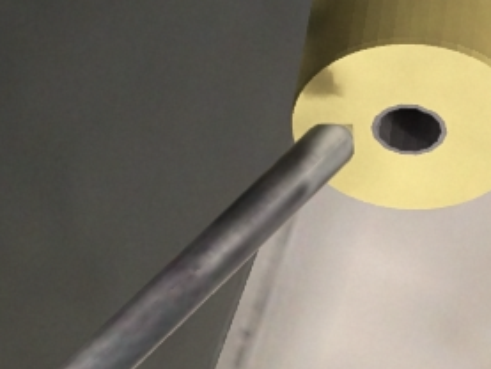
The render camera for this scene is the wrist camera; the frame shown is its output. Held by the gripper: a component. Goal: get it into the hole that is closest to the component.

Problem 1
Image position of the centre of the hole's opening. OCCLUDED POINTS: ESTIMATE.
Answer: (408, 129)
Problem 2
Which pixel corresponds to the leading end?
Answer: (352, 123)
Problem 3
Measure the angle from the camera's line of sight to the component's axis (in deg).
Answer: 46
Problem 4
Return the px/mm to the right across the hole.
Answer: 13.6
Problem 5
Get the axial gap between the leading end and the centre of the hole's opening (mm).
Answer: 2.3
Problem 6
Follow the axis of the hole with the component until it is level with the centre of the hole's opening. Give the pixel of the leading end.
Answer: (355, 103)
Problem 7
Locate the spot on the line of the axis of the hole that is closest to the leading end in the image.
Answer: (405, 150)
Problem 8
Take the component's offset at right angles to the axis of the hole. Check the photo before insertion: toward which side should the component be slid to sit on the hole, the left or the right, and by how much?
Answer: The right, 4.2 mm
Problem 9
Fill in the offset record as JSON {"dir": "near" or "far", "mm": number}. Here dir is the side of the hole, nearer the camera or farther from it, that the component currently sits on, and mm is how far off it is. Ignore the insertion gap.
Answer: {"dir": "near", "mm": 2.2}
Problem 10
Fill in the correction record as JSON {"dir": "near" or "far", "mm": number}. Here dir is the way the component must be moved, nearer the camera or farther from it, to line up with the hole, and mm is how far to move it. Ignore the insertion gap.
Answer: {"dir": "far", "mm": 2.2}
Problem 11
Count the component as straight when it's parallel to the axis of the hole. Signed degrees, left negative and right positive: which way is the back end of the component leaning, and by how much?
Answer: -25°
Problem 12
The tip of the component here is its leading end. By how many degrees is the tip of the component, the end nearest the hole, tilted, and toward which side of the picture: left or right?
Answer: 25° to the right
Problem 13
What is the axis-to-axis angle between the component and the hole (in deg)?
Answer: 25
